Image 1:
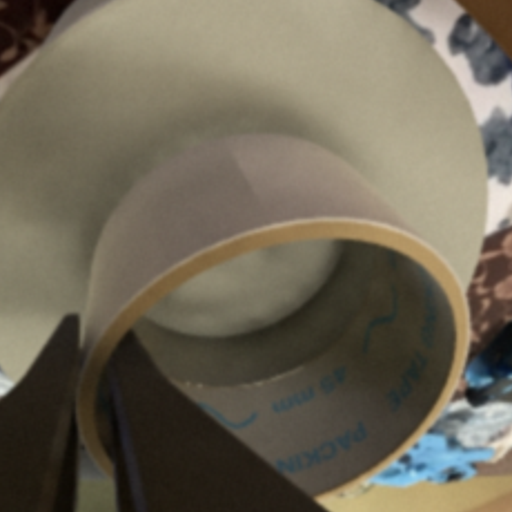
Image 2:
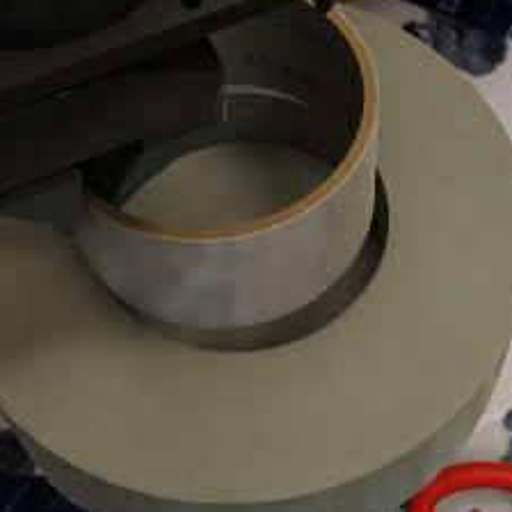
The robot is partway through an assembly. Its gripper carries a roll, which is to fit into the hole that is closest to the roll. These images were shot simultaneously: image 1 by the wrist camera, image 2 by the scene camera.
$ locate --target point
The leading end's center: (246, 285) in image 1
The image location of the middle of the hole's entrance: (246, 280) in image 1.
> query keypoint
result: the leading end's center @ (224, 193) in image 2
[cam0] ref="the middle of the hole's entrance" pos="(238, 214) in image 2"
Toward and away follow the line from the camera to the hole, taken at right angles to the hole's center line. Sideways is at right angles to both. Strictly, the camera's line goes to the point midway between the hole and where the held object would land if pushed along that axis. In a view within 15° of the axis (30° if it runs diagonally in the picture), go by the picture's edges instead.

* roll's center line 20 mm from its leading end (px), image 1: (261, 331)
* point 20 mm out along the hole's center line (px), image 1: (261, 324)
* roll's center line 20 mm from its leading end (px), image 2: (218, 152)
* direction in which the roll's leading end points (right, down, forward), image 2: [0.01, 0.50, 0.86]
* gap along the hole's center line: 7.6 mm
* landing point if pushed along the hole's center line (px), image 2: (226, 207)
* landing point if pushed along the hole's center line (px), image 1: (240, 269)
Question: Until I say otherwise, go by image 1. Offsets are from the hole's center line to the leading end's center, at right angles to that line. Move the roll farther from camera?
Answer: Yes
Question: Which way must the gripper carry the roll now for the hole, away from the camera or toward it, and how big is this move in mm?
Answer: Away from the camera, 4.2 mm.
